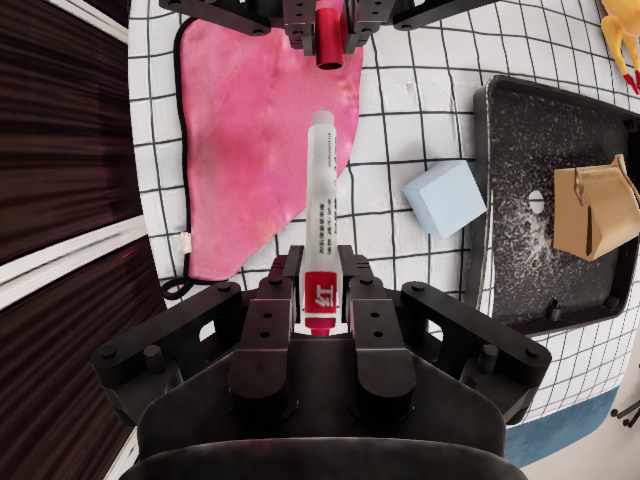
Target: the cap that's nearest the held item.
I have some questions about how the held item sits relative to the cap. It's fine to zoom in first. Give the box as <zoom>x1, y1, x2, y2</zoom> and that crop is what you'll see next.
<zoom>250, 40, 400, 190</zoom>
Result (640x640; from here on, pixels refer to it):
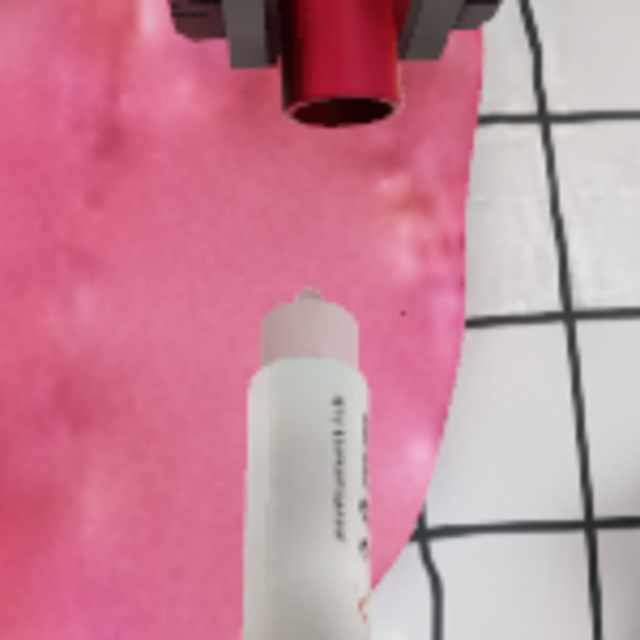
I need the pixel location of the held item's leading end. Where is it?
(309, 290)
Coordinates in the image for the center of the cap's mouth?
(342, 112)
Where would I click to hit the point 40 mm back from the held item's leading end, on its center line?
(307, 559)
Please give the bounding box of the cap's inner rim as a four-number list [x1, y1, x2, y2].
[291, 97, 394, 126]
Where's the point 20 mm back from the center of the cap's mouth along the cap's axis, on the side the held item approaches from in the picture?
(352, 251)
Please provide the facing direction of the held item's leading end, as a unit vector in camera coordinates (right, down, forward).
[0.01, -0.98, 0.22]
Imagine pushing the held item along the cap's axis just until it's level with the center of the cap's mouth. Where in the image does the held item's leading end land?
(297, 113)
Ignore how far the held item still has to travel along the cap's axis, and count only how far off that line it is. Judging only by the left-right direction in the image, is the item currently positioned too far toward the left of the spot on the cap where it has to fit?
Yes
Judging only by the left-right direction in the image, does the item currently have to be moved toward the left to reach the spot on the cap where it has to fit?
No
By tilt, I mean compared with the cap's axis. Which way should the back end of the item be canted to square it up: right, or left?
It should be canted right.
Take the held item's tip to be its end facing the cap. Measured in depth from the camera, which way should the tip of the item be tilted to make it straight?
Toward the camera
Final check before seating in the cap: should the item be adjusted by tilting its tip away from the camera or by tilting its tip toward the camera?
It should be adjusted by tilting its tip 26° toward the camera.
